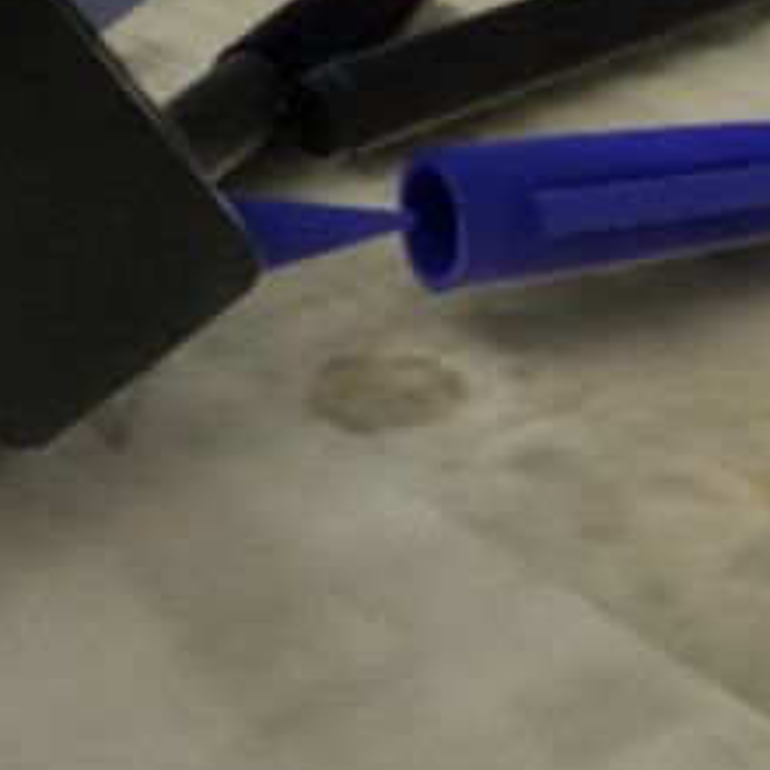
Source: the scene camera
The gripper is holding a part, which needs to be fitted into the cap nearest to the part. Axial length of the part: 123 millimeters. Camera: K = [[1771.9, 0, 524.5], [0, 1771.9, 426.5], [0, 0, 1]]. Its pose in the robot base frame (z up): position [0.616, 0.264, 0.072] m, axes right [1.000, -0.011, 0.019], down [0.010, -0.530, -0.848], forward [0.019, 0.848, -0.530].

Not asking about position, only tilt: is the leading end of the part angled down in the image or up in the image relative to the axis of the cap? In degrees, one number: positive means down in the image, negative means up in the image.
0.9
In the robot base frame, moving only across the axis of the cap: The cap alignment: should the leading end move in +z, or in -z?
-z
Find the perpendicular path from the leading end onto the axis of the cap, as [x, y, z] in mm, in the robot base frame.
[-3.0, 4.7, -3.1]
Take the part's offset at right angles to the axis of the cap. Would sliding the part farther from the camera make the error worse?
No
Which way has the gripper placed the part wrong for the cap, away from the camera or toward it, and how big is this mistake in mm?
Toward the camera, 6.4 mm.
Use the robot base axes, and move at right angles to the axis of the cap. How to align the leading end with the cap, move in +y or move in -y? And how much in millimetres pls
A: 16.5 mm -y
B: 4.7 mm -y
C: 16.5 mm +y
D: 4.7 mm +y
D
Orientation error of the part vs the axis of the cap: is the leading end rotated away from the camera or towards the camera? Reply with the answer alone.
Towards
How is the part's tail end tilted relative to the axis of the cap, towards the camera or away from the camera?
Away
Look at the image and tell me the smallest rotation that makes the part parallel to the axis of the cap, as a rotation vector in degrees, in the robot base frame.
[0, 2, 7]
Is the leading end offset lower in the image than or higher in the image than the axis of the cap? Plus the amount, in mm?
Higher, 0.4 mm
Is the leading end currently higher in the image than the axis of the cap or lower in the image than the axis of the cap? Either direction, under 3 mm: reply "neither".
neither
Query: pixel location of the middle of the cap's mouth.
(431, 222)
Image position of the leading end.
(415, 219)
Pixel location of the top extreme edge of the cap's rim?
(423, 164)
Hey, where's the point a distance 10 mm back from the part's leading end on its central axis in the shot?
(289, 232)
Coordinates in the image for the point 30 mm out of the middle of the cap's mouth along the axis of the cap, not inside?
(65, 268)
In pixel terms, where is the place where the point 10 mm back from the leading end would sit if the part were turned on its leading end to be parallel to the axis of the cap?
(294, 234)
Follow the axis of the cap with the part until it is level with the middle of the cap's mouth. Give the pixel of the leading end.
(467, 212)
